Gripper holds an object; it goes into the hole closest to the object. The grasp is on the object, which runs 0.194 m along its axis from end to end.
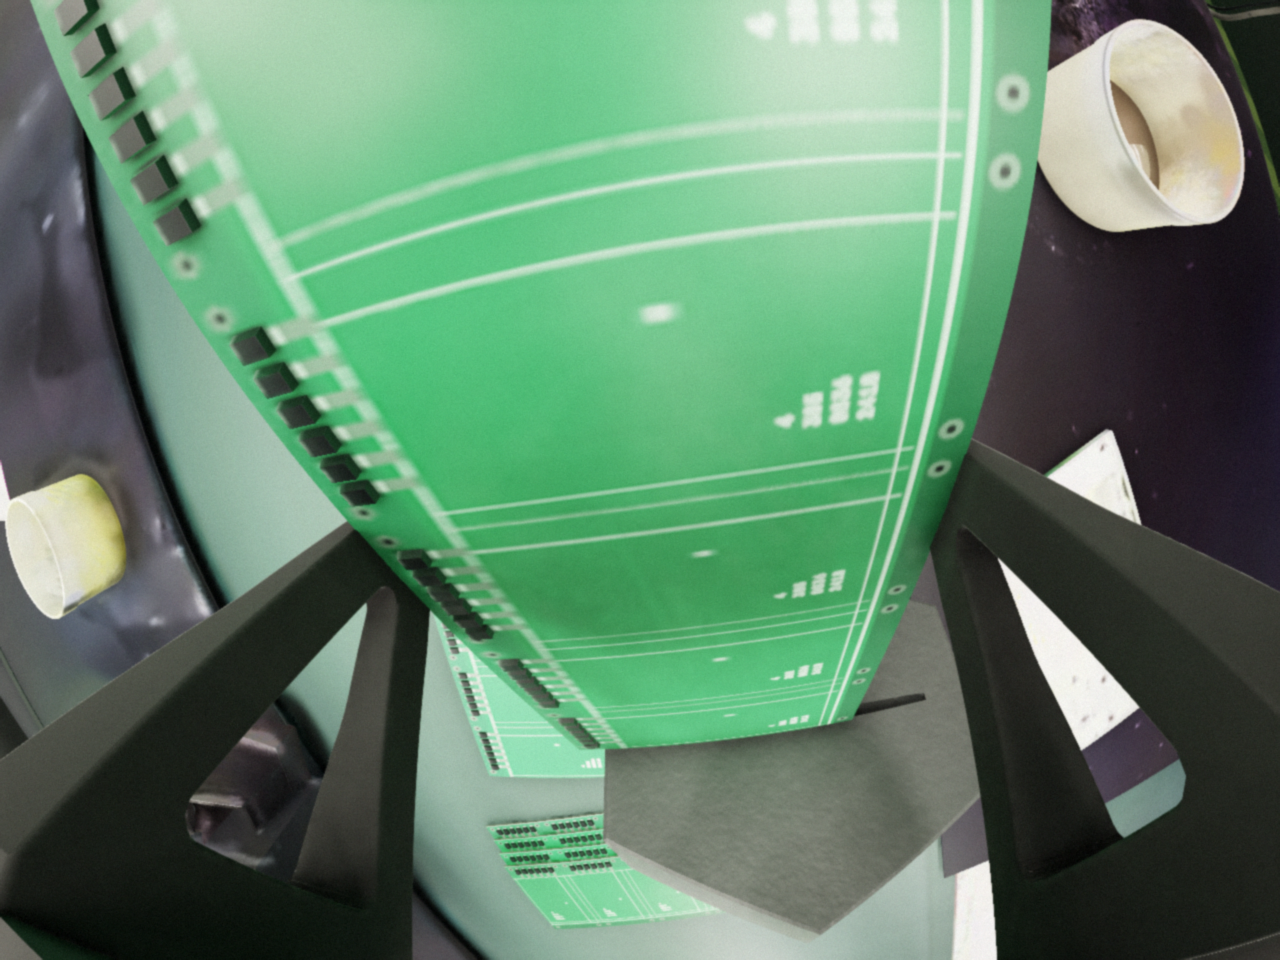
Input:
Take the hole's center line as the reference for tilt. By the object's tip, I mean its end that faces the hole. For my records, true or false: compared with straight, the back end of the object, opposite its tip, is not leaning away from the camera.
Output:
True
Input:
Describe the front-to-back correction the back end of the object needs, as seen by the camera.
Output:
Leaning away from the camera
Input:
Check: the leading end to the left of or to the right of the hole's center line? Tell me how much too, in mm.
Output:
left, 22.5 mm
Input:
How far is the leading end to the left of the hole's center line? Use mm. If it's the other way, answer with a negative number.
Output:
22.5
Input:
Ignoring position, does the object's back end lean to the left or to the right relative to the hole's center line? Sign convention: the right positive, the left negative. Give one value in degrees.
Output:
0
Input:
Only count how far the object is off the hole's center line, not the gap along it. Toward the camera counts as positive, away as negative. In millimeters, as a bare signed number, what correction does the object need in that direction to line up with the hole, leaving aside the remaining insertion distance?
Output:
-5.3
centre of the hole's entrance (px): [791, 719]
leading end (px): [714, 738]
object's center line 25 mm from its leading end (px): [708, 714]
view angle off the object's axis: 15°
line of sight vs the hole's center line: 25°
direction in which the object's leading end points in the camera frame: [0.18, 0.63, 0.76]
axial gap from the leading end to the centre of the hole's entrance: 1.2 mm
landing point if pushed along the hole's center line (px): [714, 739]
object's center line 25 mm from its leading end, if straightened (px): [708, 700]
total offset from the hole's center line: 23.1 mm
